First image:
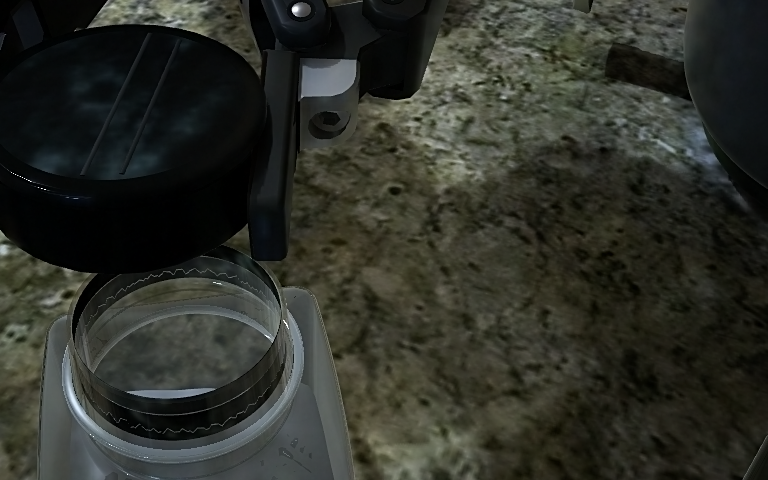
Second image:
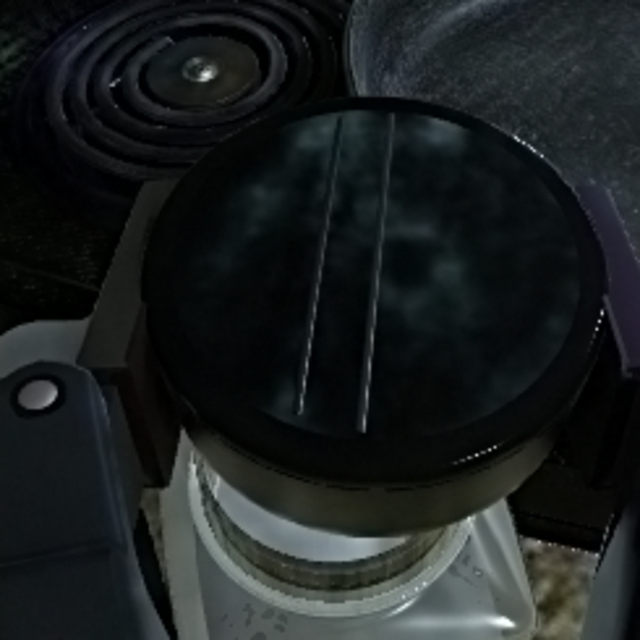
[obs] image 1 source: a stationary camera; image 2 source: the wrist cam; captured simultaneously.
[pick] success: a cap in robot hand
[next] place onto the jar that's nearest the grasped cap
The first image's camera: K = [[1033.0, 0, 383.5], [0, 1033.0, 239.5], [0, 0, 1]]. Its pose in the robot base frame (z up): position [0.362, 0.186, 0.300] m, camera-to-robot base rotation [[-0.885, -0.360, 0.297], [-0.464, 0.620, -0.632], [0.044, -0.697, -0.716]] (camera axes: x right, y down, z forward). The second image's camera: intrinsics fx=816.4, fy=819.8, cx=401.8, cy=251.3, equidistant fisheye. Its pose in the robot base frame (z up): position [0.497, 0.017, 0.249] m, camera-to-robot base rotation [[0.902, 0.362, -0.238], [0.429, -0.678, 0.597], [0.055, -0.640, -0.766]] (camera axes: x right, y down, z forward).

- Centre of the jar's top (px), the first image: [177, 313]
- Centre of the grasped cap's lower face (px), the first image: [132, 178]
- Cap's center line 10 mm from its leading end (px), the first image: [126, 139]
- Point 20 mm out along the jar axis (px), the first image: [168, 251]
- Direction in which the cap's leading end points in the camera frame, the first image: [-0.05, 0.72, 0.69]
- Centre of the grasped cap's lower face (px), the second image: [373, 341]
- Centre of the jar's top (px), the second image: [331, 435]
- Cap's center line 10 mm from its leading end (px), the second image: [374, 298]
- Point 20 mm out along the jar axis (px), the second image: [329, 376]
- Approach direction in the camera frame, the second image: [-0.05, 0.64, 0.77]
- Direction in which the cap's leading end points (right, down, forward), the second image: [-0.05, 0.61, 0.79]
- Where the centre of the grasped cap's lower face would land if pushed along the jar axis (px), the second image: [367, 459]
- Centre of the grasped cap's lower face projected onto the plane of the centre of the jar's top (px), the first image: [153, 297]
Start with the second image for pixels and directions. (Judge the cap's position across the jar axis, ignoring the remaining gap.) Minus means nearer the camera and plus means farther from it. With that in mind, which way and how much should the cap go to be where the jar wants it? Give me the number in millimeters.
+4.4 mm
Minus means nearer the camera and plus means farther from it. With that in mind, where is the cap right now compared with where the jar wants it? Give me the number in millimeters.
-4.4 mm
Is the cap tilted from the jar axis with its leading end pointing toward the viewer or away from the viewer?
Away
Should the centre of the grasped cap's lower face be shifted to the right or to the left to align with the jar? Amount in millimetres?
6.1 mm left
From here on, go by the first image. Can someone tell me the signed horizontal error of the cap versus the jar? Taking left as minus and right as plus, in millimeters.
-4.7 mm
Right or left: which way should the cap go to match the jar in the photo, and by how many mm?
Right, 4.7 mm
